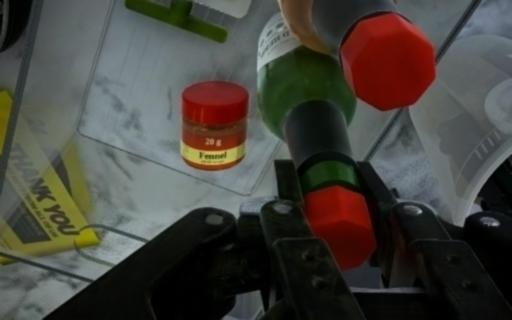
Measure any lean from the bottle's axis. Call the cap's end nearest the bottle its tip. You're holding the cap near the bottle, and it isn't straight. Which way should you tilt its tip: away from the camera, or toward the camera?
away

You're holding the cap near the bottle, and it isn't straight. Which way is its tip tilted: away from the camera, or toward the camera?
toward

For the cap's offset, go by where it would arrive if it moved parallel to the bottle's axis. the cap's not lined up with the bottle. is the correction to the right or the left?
to the right

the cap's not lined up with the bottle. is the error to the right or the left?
to the left
